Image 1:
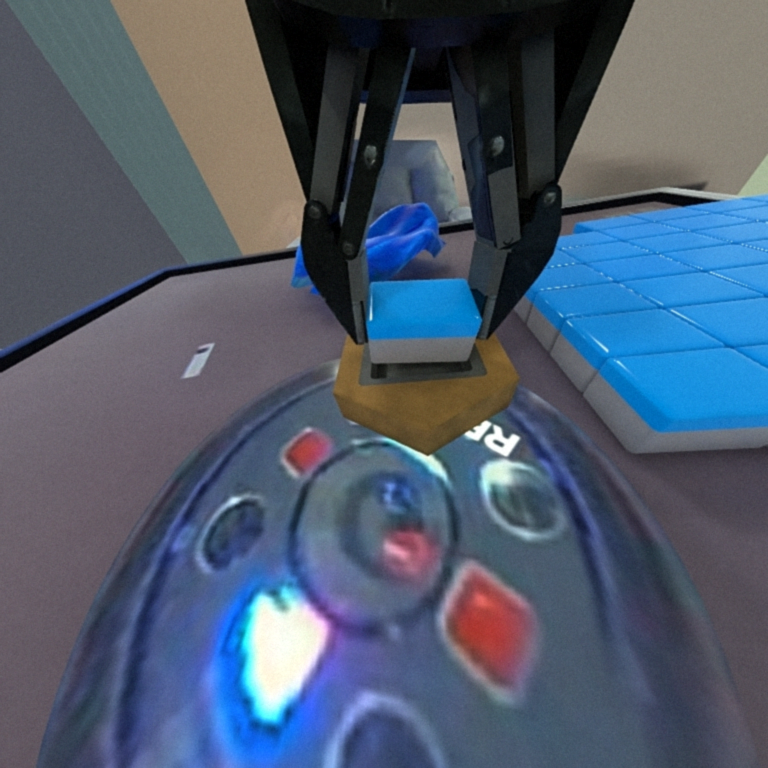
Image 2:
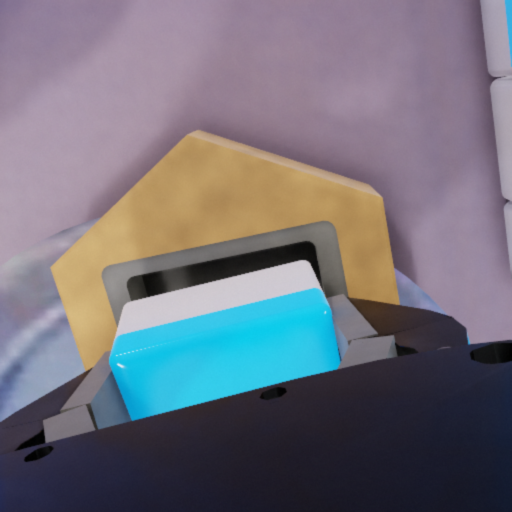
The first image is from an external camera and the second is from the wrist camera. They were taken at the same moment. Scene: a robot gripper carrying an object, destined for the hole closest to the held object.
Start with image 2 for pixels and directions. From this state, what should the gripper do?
Tilt the object's rear end 8° to the left and 5° nearer to the camera, pivoting on its leading end. Then push it straight in.
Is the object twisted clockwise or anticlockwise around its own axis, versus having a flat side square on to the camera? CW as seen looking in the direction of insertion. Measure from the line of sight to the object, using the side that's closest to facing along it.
anticlockwise
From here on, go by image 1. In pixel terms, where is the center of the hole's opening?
(417, 352)
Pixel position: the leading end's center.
(416, 340)
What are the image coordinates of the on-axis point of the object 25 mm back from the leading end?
(420, 301)
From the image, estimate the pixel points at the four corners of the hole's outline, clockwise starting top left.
(374, 337), (458, 328), (473, 370), (370, 379)
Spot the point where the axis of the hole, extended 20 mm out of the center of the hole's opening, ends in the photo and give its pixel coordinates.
(416, 322)
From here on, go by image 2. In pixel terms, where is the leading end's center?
(231, 336)
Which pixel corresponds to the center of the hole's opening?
(234, 324)
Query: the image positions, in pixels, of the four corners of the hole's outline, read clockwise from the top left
(124, 278), (314, 239), (340, 368), (161, 400)
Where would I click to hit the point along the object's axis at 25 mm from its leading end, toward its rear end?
(236, 391)
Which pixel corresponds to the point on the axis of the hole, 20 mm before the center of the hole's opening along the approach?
(228, 354)
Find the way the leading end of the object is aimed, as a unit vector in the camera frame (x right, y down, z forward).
[-0.09, -0.39, 0.92]
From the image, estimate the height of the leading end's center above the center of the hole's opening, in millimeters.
8.6 mm
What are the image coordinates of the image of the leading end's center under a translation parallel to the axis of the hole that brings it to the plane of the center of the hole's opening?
(233, 324)
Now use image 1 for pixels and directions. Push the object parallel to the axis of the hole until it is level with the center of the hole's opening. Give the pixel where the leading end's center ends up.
(417, 352)
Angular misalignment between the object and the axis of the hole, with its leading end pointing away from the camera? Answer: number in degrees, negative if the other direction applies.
8
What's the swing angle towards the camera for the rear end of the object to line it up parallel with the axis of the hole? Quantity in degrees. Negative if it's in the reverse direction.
-8
